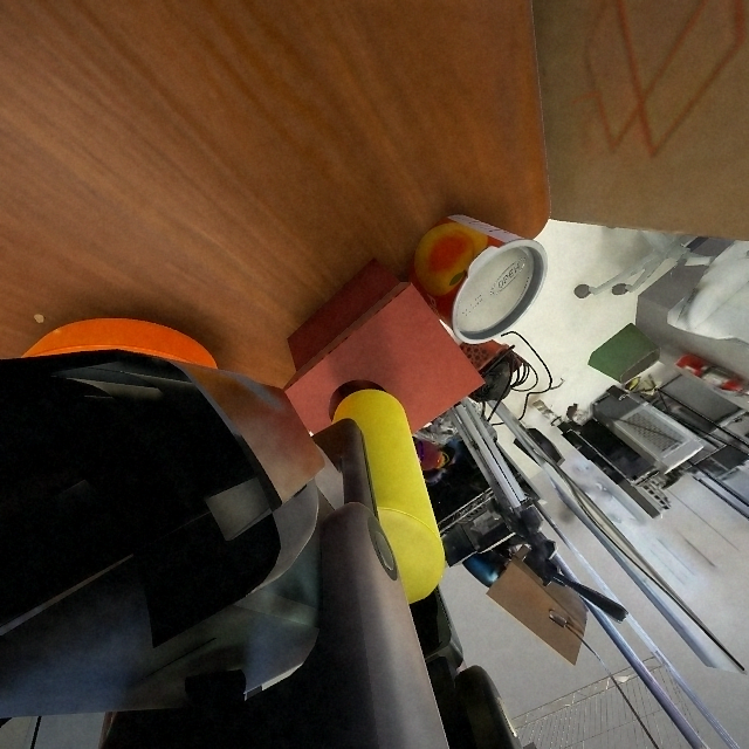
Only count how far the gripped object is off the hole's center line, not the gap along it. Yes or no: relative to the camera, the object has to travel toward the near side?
No

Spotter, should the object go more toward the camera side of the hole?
No

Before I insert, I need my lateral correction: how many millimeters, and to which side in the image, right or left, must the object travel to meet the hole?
4.4 mm, left

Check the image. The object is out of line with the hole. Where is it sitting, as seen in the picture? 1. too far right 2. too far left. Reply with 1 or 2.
1
